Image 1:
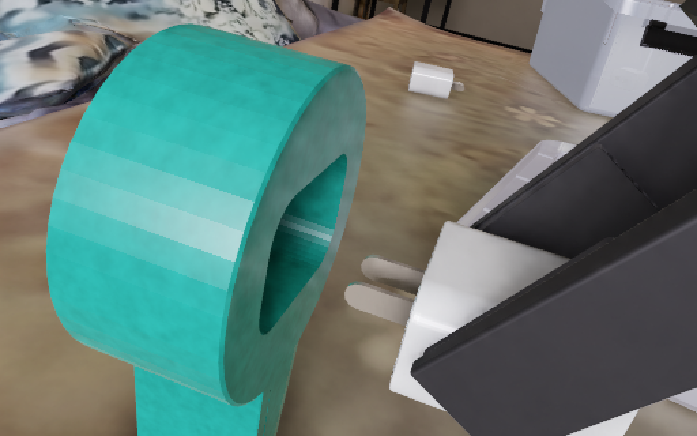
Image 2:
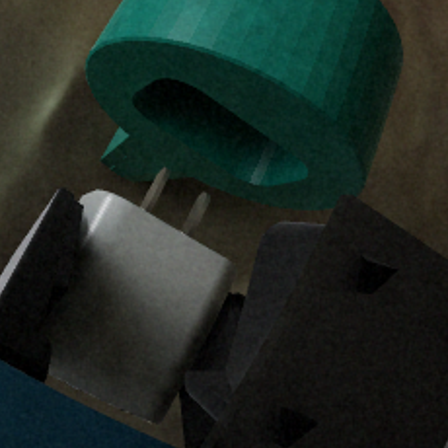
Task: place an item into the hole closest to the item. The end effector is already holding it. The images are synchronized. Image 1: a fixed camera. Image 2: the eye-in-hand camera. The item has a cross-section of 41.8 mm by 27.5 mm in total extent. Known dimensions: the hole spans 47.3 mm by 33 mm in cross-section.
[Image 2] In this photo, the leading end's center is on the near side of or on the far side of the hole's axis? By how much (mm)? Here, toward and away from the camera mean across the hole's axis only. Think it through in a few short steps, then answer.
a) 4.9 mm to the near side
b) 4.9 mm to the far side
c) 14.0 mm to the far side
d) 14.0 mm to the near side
Image 2: leading end at [186, 180], hole at [218, 137]
Image 1: leading end at [354, 276], hole at [308, 238]
Let g be the gap along the axis, d the offset away from image 2's camera, and s the offset to the right in image 2
s ≈ -2.3 mm
In image 2 it looks 13.6 mm out along the axis: 0.92 g + 0.38 d = 13.6
In image 1 it looks 4.9 mm across the axis (down is positive): 0.64 d - 0.77 s = 4.9
Solving: g = 12.8 mm, d = 4.9 mm
Final answer: b

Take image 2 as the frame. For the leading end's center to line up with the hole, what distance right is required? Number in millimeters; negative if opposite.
2.3

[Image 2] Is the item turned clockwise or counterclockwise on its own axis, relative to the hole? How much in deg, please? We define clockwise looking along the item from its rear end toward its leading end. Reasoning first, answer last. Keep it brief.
Across its leading end, its midline runs from [164, 167] to [208, 194]
Matched to the hole, that would run from [165, 166] to [208, 194]
So it's rolled about 2° counterclockwise
Final answer: Counterclockwise, 2°

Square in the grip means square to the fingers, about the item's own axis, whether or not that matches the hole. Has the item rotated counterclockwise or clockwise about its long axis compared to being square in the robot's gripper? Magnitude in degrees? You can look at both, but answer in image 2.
Clockwise, 1°

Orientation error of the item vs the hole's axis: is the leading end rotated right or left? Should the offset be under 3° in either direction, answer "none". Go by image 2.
none
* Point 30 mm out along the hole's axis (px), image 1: [432, 280]
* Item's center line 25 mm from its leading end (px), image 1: [459, 312]
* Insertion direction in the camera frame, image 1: [-0.93, -0.31, 0.19]
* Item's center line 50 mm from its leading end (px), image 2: [94, 354]
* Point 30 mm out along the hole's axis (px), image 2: [166, 239]
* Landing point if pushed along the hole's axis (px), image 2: [207, 140]
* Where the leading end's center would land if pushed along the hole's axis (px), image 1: [303, 258]

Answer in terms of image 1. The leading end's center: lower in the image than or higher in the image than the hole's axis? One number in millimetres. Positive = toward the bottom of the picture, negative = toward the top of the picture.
4.9

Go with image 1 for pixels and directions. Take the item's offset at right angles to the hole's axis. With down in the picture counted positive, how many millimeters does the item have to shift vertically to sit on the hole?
-4.9 mm

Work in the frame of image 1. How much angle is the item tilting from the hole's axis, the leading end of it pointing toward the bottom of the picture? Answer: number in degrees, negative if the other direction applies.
0
